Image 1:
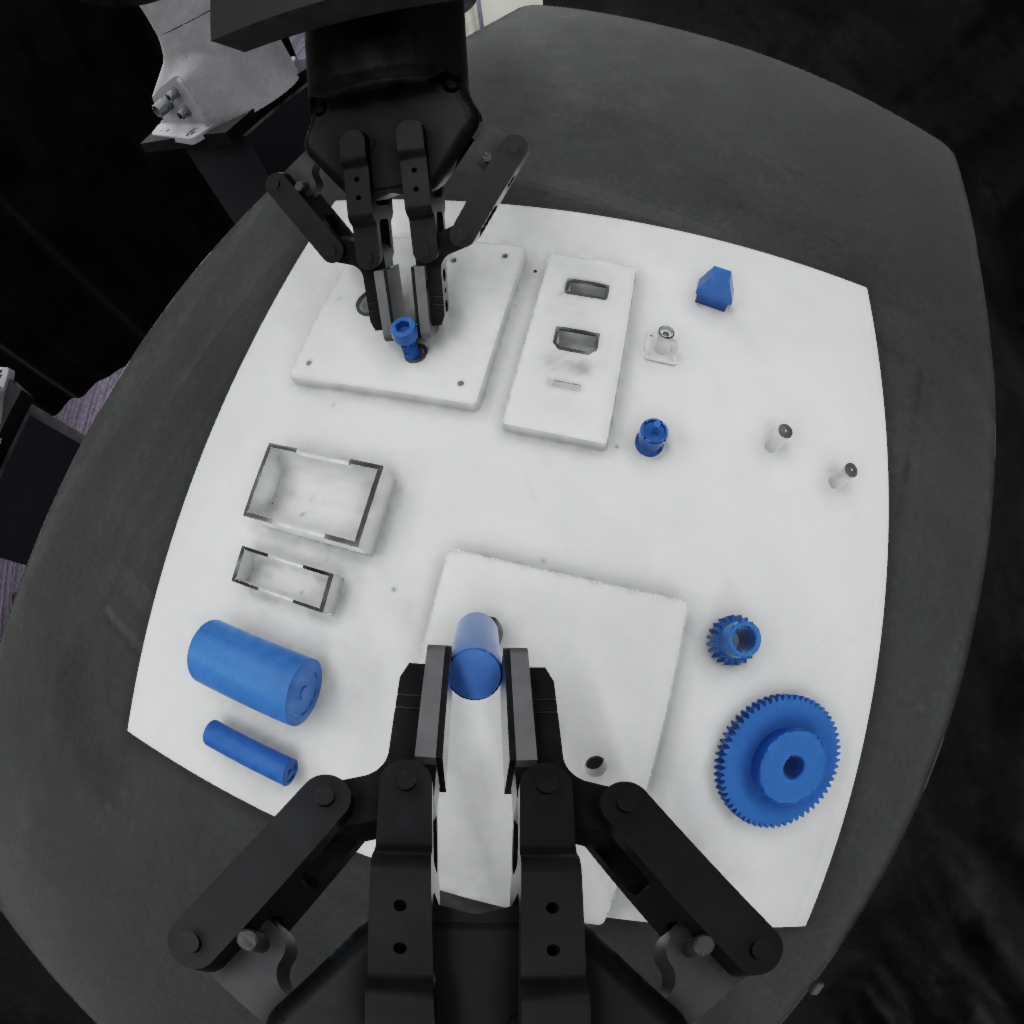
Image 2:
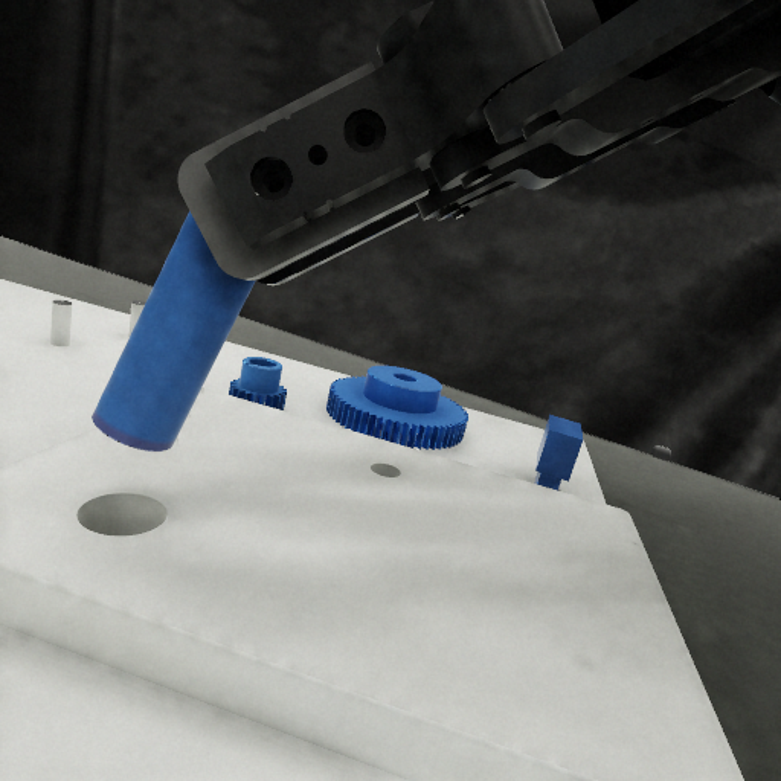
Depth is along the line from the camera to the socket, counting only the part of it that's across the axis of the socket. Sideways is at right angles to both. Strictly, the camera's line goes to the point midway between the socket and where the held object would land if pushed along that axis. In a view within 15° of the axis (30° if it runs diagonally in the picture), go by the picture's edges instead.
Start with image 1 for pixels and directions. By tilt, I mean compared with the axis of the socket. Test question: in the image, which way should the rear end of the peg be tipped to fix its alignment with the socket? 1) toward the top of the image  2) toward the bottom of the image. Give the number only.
1
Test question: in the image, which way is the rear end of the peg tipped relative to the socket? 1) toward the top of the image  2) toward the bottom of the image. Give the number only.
2
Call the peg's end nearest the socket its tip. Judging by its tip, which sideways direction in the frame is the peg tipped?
Left
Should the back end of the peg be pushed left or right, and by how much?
Left, 8°
